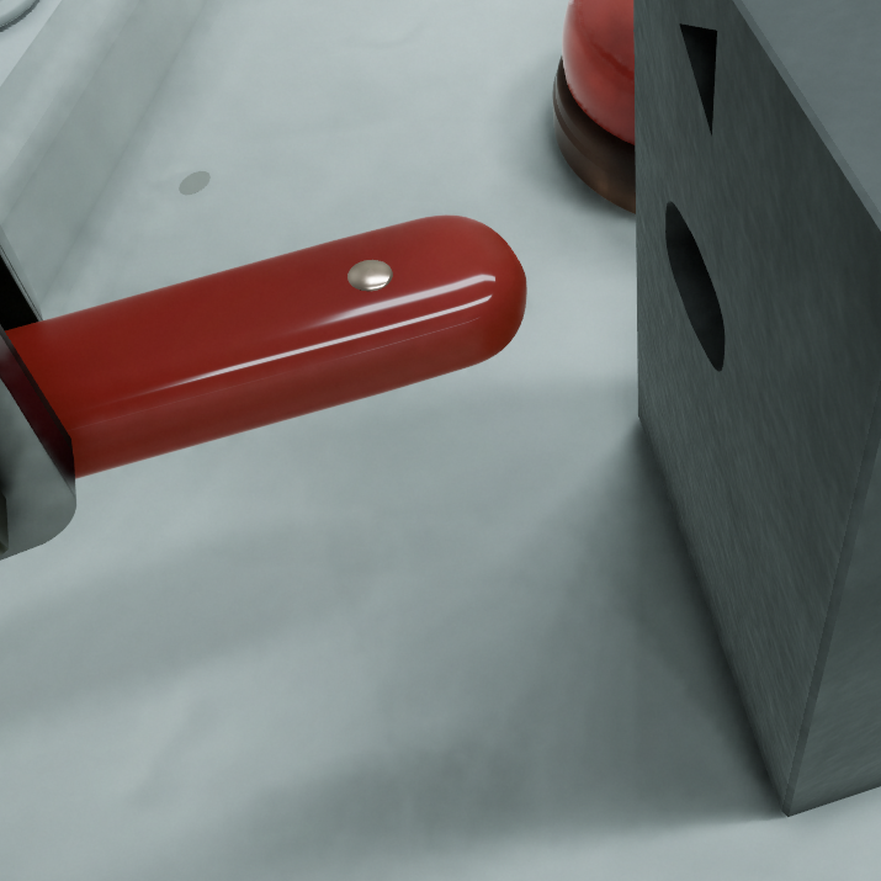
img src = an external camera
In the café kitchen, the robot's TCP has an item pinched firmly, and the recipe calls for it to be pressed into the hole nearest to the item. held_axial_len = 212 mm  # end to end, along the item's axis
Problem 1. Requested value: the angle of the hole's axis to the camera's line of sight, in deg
76
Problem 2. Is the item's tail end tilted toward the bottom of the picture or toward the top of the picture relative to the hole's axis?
Down
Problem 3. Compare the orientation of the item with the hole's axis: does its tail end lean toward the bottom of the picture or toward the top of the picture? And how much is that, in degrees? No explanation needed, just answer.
3° down
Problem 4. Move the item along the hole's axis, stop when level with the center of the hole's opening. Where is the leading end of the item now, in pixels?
(679, 235)
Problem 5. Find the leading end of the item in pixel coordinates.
(520, 269)
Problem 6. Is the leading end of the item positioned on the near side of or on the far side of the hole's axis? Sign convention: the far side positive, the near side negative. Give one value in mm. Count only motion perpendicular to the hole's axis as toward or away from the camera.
1.7
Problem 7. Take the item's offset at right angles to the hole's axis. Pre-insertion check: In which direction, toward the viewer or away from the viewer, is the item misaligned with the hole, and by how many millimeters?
Away from the viewer, 1.7 mm
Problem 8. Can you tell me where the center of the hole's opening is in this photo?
(693, 284)
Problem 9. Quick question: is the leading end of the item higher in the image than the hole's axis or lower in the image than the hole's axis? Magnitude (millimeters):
5.8 mm higher
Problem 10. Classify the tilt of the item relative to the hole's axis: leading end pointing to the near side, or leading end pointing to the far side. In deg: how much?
11° to the far side
